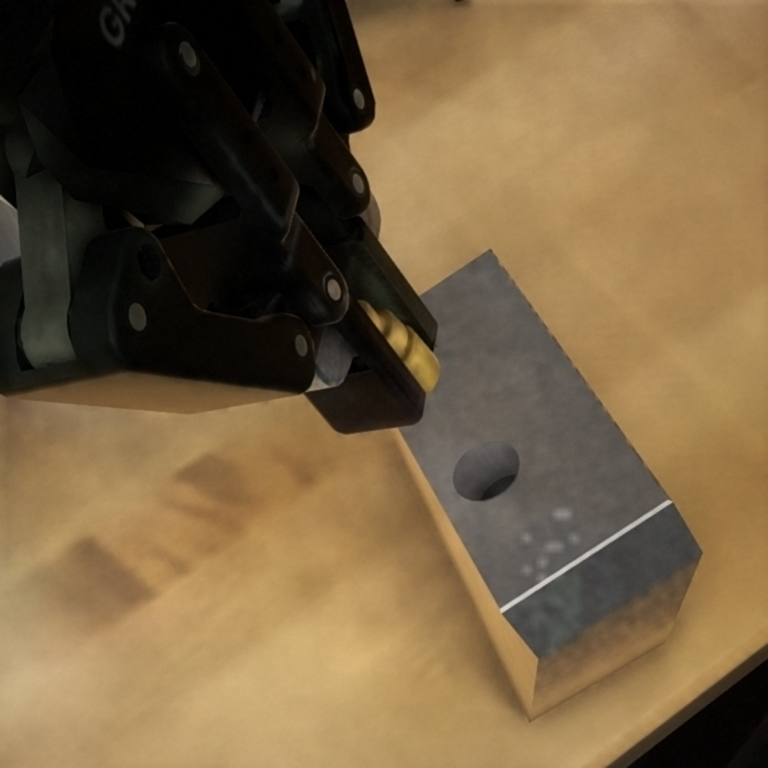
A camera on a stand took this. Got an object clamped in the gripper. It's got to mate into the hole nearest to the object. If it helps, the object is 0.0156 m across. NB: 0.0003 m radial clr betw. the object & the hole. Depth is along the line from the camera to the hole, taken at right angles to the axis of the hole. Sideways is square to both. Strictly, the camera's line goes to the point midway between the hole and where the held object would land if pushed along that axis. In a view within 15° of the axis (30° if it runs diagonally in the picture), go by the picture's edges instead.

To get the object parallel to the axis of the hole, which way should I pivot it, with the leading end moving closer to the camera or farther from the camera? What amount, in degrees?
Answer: Farther, 2 degrees

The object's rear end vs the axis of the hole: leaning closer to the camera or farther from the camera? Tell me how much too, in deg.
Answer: Farther, 2 degrees

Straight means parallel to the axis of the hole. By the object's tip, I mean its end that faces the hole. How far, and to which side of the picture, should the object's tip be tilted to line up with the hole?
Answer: 3° to the left

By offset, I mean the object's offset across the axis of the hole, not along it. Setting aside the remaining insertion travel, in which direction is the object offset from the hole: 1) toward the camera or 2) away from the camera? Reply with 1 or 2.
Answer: 2

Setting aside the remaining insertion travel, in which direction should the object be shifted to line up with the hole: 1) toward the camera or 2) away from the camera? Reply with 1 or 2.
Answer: 1
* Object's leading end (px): [408, 380]
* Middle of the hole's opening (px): [485, 470]
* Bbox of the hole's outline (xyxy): [452, 440, 519, 500]
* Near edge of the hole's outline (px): [502, 492]
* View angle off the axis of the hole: 41 degrees
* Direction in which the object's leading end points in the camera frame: [0.49, 0.55, 0.67]
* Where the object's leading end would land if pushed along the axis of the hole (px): [470, 464]
